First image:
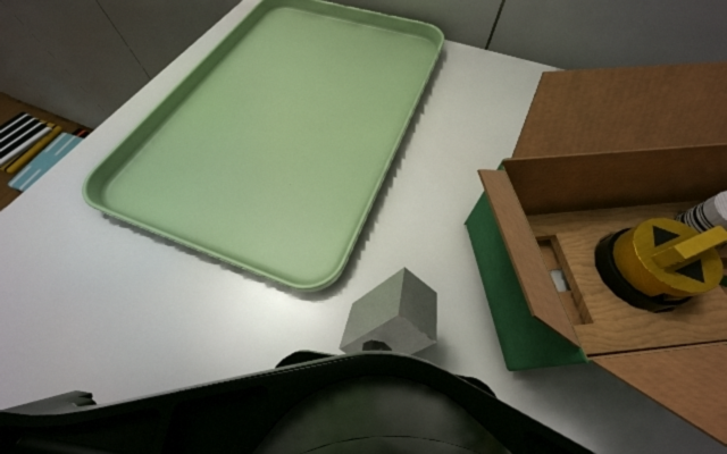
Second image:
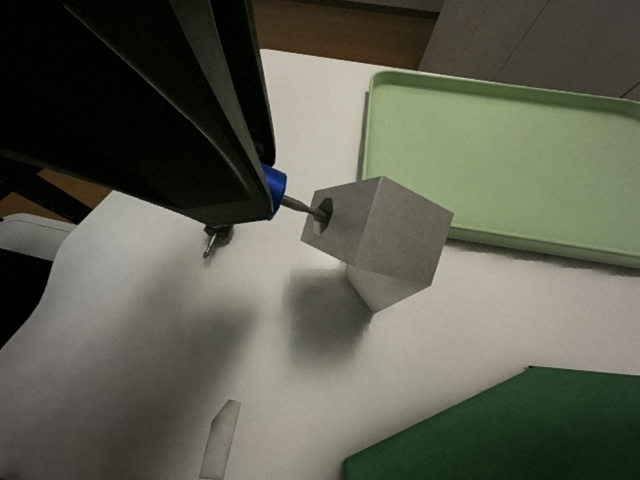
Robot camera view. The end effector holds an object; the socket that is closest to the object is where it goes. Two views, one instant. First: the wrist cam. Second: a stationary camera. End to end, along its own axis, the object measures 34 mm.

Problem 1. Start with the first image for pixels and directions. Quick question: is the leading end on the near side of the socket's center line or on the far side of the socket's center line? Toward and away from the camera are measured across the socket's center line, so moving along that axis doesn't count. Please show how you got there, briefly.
The first image: leading end at [381, 348], socket at [376, 349]
The second image: leading end at [324, 216], socket at [322, 216]
Let g be the gap along the axis, d the offset away from the first image's camera, and s the offset to the right in the first image
s ≈ 2.5 mm
In the first image it looks -1.1 mm out along the axis: 0.84 g + 0.55 d = -1.1
In the second image it looks -0.3 mm across the axis (down is positive): 0.66 d + 0.75 s = -0.3
Solving: g = 0.8 mm, d = -3.3 mm
So: Near side
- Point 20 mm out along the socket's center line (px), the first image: [370, 385]
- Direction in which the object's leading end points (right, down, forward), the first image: [0.22, -0.54, 0.81]
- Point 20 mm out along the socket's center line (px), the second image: [276, 200]
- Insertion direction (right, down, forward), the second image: [0.87, 0.25, 0.43]
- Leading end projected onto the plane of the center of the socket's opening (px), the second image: [326, 217]
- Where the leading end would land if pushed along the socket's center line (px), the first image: [382, 347]
